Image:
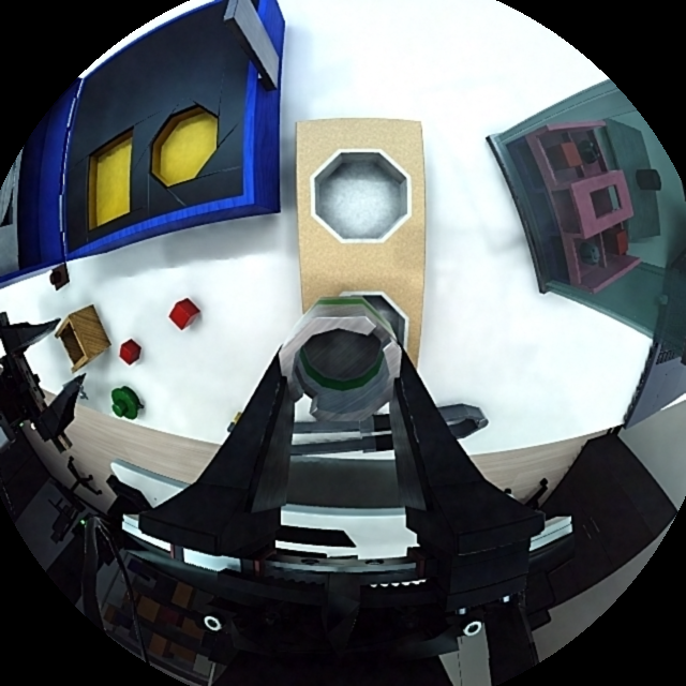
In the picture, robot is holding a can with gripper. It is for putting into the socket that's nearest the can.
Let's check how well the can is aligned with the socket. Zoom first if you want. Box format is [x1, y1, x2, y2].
[220, 170, 460, 410]
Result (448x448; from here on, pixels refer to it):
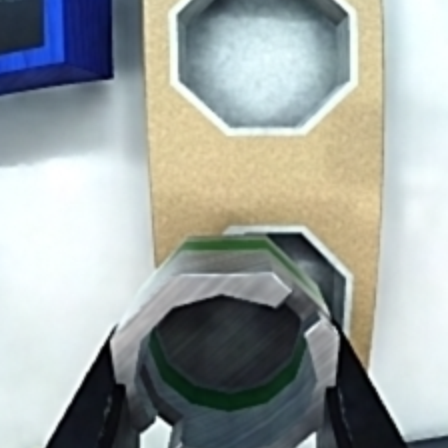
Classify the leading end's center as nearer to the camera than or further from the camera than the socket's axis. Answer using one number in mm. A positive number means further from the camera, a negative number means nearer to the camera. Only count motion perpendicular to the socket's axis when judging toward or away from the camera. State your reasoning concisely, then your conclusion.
Leading end at [229, 319], socket at [267, 309]
Gap along the axis ≈ 18.0 mm
Pushed straight in, it lands at [231, 294]
Its miss has a component of 15.5 px nearer to the camera
Scale that way ≈ 3.4 px/mm
Offset = 15.5 / 3.4 = 4.6 mm
So: -4.6
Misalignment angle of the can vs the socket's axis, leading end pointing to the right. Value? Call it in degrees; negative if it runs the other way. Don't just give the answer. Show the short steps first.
Leading end at [229, 319]
30 mm back along its center line: [224, 382]
If it were straight, that would be at [223, 381]
The difference has a component of 1.3 px to the right
At about 5.45 px/mm, that's 1.3 / 5.45 = 0.2 mm
Its tail end leans asin(0.2 / 30) = 0° that way
So: 0
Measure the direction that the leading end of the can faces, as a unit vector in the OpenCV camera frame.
[0.02, -0.39, 0.92]
